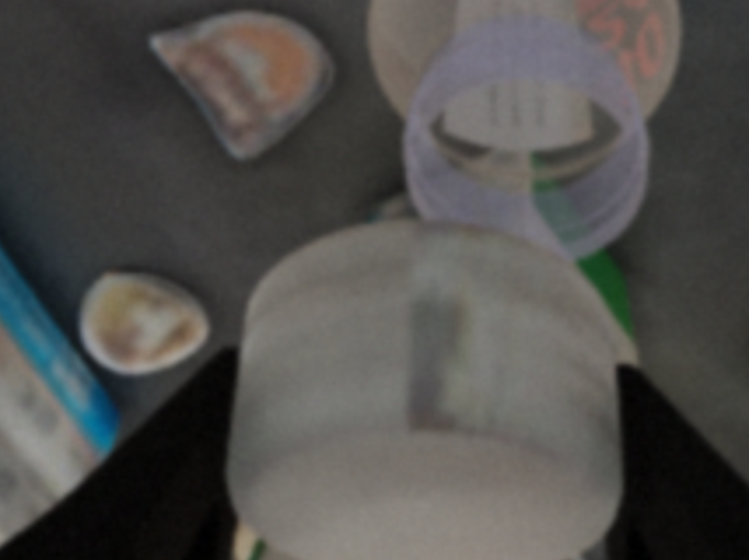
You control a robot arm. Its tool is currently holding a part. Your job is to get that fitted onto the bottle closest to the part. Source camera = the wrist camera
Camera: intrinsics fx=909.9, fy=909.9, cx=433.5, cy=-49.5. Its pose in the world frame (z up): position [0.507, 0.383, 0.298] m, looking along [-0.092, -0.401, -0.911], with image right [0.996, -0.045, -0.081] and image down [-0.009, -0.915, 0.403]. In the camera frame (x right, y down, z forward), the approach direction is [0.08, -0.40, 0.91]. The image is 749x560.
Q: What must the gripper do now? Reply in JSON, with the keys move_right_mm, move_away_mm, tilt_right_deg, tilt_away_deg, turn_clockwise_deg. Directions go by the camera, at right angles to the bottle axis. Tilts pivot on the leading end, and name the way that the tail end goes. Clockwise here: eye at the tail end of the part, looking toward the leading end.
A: {"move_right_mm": 11.5, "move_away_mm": -0.1, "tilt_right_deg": -3, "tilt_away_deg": -12, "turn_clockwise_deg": 0}
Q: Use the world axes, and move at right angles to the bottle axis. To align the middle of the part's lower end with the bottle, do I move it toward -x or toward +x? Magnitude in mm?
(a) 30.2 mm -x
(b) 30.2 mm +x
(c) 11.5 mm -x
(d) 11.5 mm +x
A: d
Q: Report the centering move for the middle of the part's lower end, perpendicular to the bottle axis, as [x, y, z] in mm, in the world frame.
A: [11.5, -0.6, 0.0]
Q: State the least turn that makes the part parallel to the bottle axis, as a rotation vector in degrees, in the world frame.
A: [-12, -3, 0]
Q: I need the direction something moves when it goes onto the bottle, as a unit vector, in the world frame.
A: [0.00, 0.00, -1.00]
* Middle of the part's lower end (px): [428, 326]
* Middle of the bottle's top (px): [524, 177]
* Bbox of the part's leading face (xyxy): [249, 212, 609, 416]
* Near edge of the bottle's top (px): [532, 73]
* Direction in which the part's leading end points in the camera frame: [0.02, -0.59, 0.81]
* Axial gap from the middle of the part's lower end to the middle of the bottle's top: 28.6 mm
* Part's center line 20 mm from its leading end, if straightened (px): [411, 487]
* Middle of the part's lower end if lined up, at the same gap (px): [527, 332]
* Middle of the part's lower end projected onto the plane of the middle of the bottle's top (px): [445, 173]
